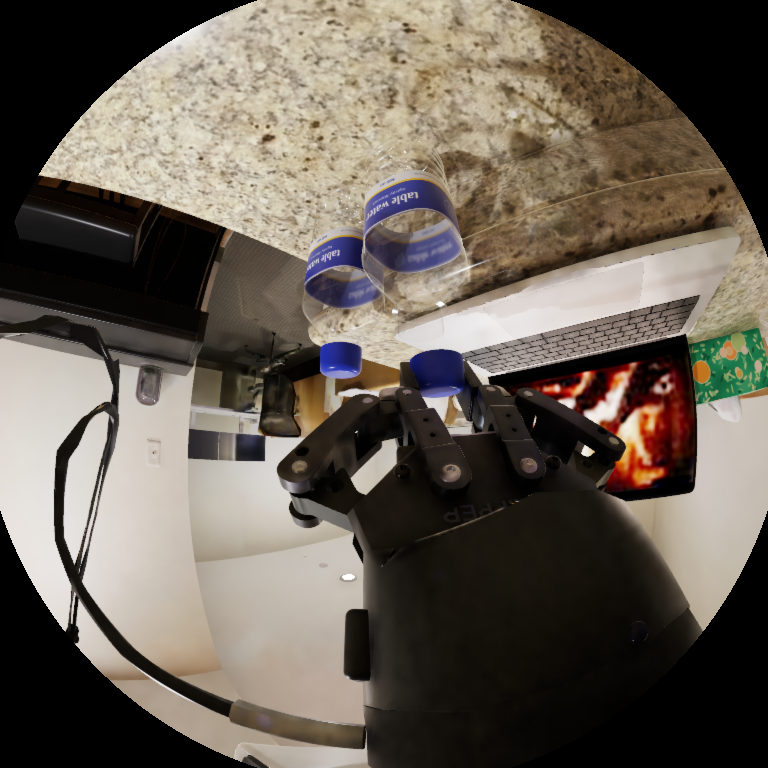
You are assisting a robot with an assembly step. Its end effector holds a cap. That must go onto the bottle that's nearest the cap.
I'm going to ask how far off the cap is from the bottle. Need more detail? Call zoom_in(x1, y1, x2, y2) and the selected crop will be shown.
zoom_in(350, 310, 490, 450)
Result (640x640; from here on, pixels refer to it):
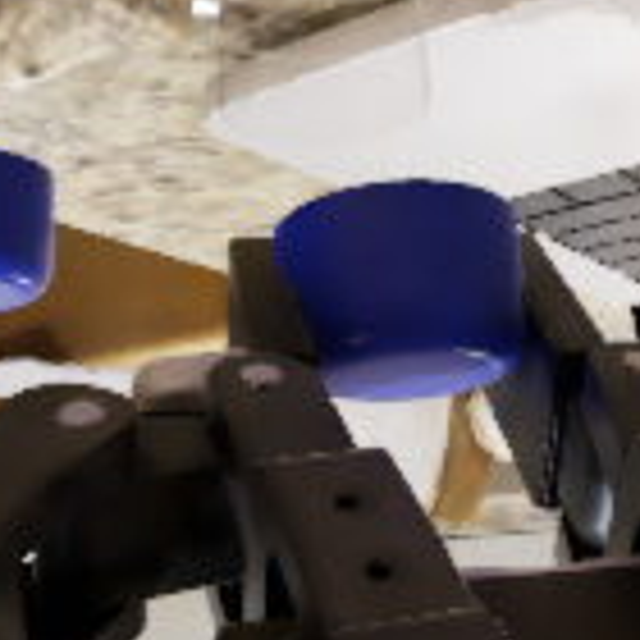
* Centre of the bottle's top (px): [326, 109]
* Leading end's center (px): [394, 227]
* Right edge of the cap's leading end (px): [515, 218]
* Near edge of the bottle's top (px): [320, 65]
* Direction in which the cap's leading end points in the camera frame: [-0.02, -0.95, 0.30]
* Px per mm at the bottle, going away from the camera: 3.2
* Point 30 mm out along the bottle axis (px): [340, 353]
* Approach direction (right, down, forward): [-0.02, -0.98, 0.22]
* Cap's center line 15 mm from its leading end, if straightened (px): [402, 341]
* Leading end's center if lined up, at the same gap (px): [331, 197]
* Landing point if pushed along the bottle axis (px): [388, 145]

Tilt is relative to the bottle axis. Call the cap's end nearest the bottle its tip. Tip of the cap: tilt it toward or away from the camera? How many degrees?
Toward, 4°

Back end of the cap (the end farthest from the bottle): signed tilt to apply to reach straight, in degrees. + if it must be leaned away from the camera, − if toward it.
4°

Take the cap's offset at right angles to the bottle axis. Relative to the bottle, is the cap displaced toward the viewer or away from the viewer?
Away from the viewer

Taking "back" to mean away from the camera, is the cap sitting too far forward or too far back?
too far back

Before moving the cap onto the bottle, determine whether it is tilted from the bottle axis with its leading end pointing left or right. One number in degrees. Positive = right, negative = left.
-1
